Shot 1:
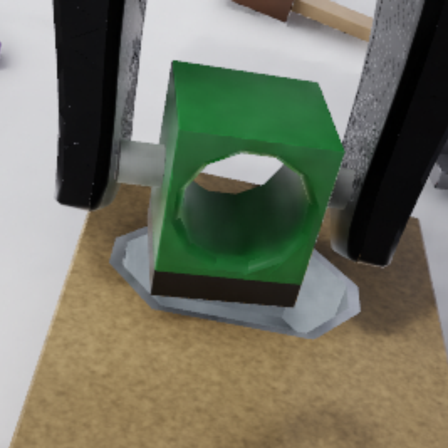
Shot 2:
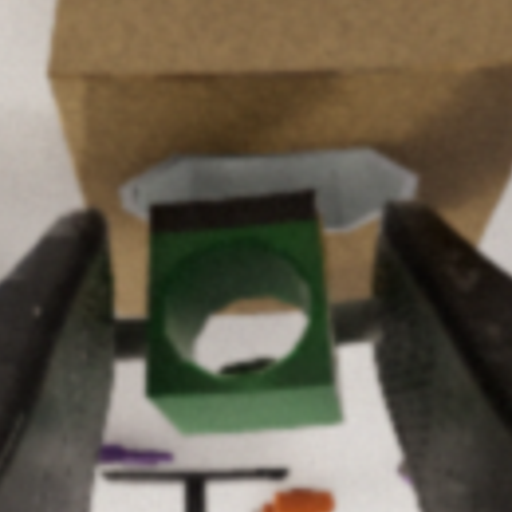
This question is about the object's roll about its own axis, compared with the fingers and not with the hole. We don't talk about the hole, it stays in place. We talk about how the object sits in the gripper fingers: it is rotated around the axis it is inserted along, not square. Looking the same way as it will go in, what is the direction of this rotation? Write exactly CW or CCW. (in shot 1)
CCW
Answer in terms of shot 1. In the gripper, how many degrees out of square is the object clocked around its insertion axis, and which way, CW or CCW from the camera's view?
9° CCW
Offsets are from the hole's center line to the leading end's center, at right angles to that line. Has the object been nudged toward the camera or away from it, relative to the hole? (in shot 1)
Toward it
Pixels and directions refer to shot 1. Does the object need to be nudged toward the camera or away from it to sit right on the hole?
Away from it
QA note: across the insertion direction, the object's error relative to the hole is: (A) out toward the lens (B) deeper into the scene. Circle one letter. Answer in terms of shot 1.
A
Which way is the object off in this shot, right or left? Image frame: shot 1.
It's off to the left.
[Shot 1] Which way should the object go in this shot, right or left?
It should go right.
